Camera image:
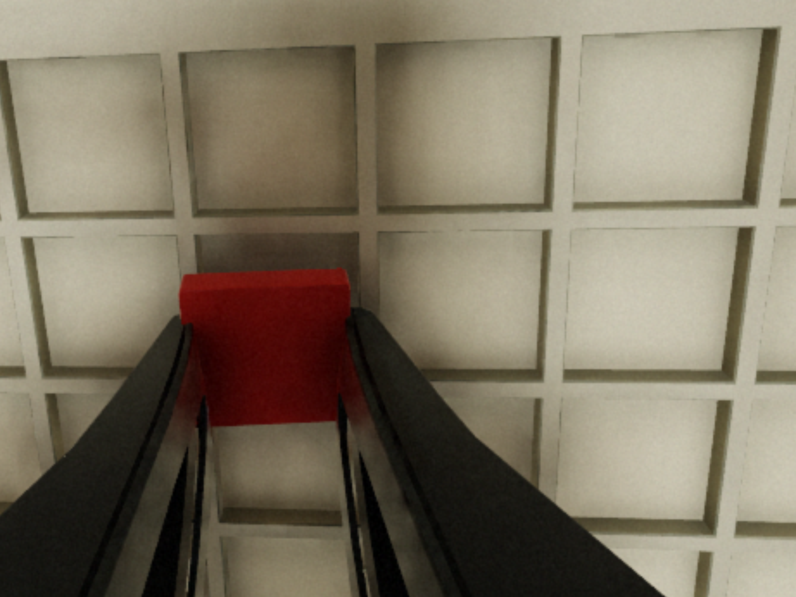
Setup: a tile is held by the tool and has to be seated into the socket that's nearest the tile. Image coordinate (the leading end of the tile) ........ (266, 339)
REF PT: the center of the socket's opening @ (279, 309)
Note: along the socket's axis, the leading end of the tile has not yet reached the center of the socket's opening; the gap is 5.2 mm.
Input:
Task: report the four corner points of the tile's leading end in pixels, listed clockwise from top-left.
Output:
(181, 272), (346, 266), (344, 399), (192, 406)
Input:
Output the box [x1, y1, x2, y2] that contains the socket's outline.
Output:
[195, 233, 361, 380]
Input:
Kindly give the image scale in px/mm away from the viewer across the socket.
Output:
5.5
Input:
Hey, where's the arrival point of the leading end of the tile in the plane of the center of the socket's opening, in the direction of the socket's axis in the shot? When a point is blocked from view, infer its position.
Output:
(270, 322)
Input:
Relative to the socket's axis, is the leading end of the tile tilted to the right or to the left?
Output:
left
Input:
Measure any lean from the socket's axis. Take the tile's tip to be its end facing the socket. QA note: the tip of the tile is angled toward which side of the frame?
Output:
Left
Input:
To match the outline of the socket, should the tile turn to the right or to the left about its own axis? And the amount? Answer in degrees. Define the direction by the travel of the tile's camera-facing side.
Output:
left, 2 degrees
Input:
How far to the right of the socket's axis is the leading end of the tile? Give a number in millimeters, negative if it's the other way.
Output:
-1.1
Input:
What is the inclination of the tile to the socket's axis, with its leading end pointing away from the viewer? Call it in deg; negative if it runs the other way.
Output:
-4
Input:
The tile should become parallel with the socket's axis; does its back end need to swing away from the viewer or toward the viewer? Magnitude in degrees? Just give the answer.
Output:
toward, 4 degrees
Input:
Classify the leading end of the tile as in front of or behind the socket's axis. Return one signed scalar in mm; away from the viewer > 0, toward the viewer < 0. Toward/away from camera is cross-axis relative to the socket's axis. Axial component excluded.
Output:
+2.8
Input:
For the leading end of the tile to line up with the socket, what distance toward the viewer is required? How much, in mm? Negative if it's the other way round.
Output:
+2.8
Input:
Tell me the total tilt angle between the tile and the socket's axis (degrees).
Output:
9 degrees
